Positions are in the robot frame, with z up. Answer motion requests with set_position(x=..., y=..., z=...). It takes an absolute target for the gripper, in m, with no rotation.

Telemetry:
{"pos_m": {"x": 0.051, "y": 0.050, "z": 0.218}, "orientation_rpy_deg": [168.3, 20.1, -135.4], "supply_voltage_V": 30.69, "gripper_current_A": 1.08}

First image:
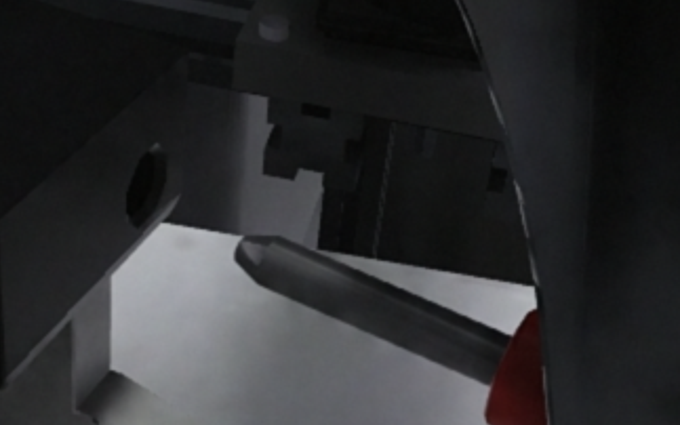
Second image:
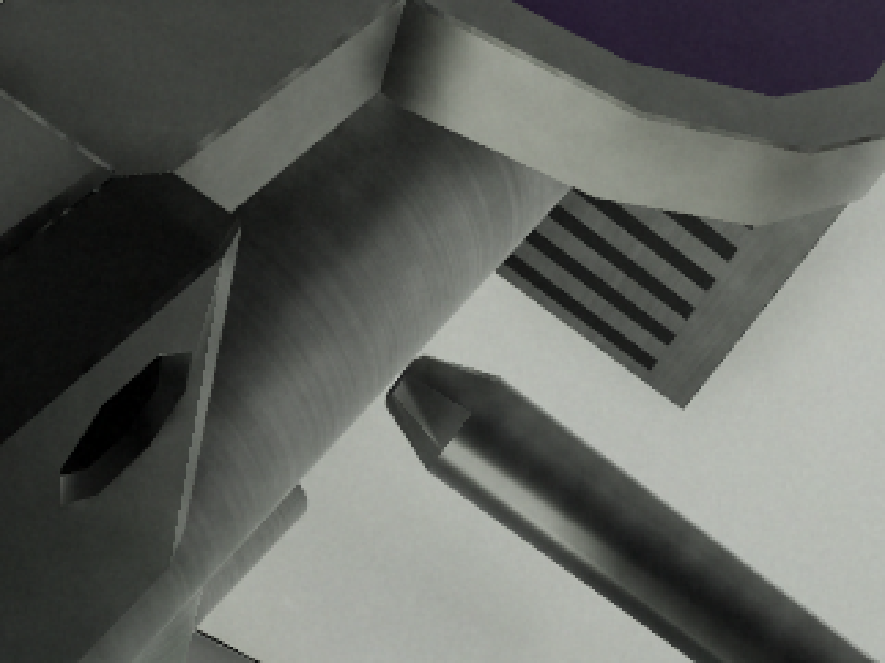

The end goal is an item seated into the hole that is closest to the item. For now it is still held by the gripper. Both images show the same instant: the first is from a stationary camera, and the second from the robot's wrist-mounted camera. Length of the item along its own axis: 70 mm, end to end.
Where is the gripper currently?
{"x": 0.051, "y": 0.050, "z": 0.218}
